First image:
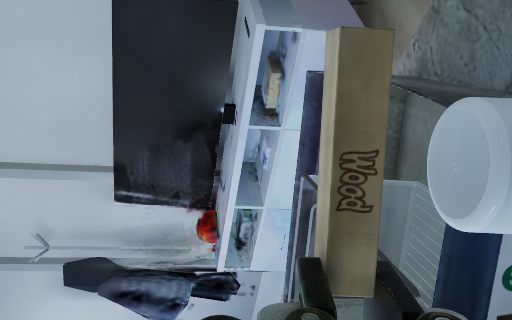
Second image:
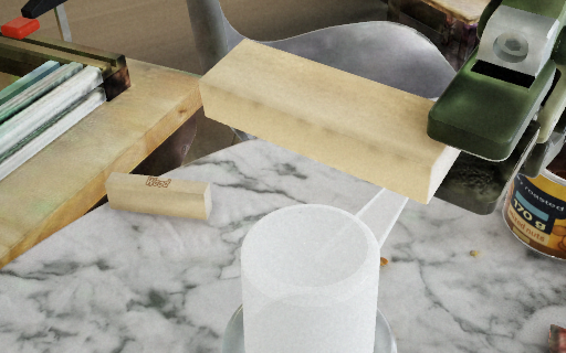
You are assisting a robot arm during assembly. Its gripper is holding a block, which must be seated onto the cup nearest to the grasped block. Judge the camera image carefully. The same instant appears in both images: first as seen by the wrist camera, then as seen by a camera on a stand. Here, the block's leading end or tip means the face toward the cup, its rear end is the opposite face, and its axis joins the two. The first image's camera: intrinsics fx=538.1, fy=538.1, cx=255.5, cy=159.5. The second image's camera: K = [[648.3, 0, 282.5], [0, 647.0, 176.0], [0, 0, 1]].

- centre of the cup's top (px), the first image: (456, 163)
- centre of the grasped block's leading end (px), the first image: (374, 161)
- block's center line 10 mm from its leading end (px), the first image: (340, 160)
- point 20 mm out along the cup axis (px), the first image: (399, 161)
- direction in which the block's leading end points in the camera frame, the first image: [1.00, 0.03, 0.03]
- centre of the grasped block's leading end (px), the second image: (328, 132)
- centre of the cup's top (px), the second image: (309, 244)
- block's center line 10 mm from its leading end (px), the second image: (327, 107)
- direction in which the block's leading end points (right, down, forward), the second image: [0.06, 0.68, 0.73]
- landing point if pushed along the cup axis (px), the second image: (325, 218)
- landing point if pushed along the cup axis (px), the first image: (480, 165)

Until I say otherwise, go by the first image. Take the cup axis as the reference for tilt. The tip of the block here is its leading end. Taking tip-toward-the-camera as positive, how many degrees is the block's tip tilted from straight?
9 degrees

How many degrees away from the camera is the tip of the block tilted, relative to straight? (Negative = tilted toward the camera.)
-9°

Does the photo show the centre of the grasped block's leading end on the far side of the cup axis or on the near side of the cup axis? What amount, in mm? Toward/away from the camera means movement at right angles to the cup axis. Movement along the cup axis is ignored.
13.4 mm to the near side

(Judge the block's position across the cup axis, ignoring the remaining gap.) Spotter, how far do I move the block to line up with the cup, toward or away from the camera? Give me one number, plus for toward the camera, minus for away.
-13.4 mm

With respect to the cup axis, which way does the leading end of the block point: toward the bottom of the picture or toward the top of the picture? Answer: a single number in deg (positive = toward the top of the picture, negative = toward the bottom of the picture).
1

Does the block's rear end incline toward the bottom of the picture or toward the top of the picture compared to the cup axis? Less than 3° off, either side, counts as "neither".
neither

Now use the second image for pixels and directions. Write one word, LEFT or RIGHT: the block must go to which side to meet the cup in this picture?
LEFT

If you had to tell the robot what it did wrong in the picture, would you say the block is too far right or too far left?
I'd say it's too far right.
